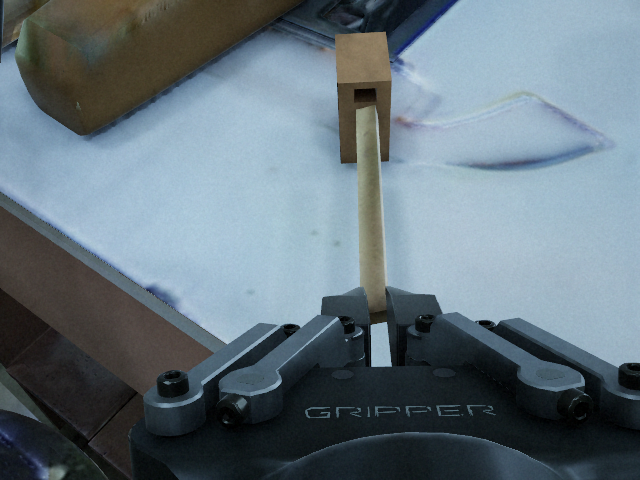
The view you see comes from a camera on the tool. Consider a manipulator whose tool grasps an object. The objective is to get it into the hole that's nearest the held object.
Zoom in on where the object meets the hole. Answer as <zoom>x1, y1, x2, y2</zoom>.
<zoom>330, 60, 430, 160</zoom>
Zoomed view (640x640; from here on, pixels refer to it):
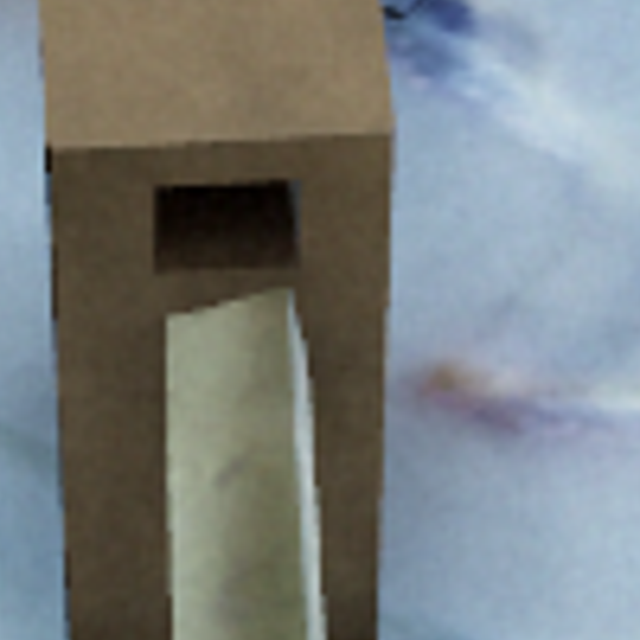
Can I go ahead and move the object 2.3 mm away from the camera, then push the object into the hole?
No. That move goes the wrong way. Swing the object's tail end 5° away from the camera, pivoting on its leading end. Turn it 15° clockwise, as seen from its tail end. Shift the object 2.3 mm towards the camera. Then guide it straight in.
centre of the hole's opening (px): (227, 227)
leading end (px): (236, 337)
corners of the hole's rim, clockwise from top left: (152, 187), (303, 179), (301, 265), (153, 273)
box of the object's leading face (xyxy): [162, 286, 309, 387]
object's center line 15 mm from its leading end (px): (242, 473)
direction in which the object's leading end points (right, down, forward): [0.02, -0.72, 0.69]
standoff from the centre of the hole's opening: 8.7 mm
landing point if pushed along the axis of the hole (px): (229, 253)
